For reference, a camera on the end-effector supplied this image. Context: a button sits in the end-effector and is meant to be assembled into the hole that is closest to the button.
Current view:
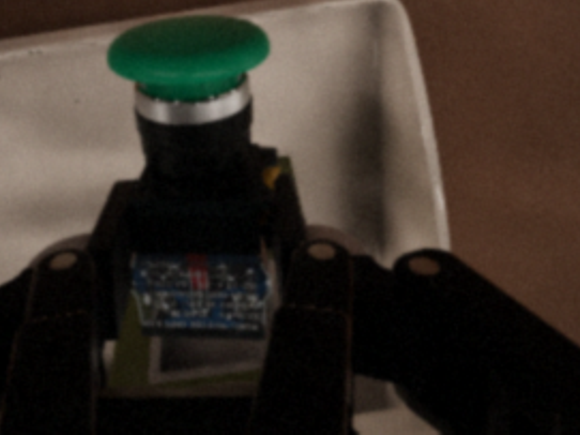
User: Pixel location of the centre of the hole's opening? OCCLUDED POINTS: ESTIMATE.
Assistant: [217, 316]
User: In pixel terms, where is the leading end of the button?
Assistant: [209, 297]
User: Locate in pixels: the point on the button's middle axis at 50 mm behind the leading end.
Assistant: [196, 136]
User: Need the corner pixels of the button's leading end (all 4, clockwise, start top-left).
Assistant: [164, 260], [267, 262], [265, 341], [142, 336]
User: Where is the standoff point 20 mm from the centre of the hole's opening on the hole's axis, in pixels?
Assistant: [207, 270]
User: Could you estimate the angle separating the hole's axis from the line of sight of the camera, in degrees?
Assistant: 38°
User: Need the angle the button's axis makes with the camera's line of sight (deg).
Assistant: 49°
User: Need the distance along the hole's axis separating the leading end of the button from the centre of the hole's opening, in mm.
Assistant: 19.0 mm
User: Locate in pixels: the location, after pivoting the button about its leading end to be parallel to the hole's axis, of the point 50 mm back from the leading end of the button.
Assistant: [175, 157]
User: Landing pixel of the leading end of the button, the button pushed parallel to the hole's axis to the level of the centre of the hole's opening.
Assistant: [220, 340]
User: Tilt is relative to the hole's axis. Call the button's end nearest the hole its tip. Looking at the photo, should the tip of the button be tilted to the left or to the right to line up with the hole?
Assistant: To the right.
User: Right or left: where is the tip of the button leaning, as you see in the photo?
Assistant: left
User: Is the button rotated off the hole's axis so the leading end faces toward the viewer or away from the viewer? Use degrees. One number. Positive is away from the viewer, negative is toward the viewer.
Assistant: -8
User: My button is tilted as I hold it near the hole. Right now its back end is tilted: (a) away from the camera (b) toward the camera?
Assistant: a
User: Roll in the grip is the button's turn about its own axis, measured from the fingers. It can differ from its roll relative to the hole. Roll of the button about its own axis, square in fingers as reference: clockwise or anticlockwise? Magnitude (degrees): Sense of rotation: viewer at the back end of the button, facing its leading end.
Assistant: clockwise, 6°
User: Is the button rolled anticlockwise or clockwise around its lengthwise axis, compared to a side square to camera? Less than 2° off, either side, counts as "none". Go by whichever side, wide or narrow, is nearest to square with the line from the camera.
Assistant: clockwise
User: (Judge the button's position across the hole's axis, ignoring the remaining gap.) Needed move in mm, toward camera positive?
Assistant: -8.2 mm
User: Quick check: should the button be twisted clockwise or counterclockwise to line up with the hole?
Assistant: counterclockwise
